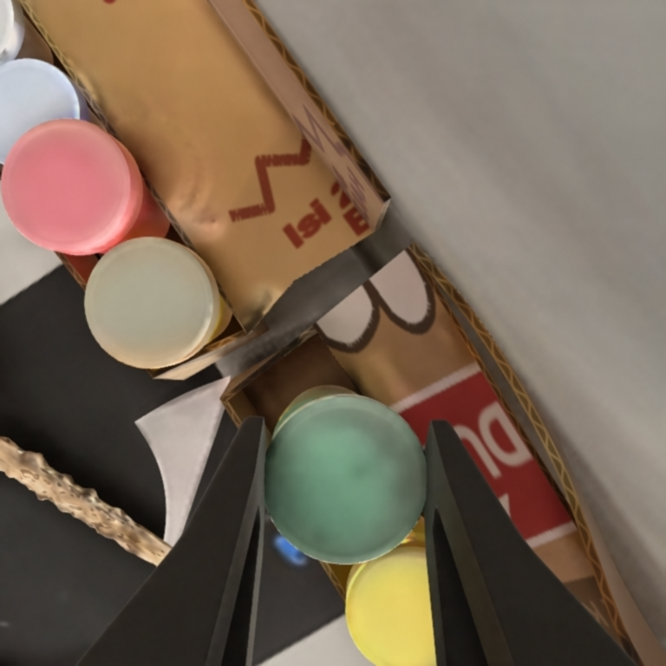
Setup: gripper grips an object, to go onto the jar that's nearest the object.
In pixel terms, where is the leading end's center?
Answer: (343, 472)

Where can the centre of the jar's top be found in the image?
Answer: (324, 451)

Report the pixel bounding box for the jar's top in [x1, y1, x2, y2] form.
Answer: [270, 397, 379, 505]

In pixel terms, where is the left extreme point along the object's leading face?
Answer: (264, 472)

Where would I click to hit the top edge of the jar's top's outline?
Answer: (324, 396)

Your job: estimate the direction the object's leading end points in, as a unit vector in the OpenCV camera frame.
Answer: [-0.03, 0.05, 1.00]

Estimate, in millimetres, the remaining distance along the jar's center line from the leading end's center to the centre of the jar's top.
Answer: Unclear when looking along the axis: about 18 to 36 mm. A side view would help.

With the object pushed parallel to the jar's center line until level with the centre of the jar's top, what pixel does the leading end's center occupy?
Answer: (345, 448)

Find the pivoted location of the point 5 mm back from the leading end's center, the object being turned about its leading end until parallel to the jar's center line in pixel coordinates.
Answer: (343, 478)

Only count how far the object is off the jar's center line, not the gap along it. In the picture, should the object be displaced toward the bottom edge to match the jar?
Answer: Yes

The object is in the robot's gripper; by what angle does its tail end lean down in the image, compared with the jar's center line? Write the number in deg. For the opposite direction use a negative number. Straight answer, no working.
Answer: -3.8

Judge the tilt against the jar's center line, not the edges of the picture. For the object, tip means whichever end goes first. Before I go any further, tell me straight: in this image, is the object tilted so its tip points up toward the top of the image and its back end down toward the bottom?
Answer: No

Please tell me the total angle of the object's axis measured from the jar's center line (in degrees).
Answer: 5.1
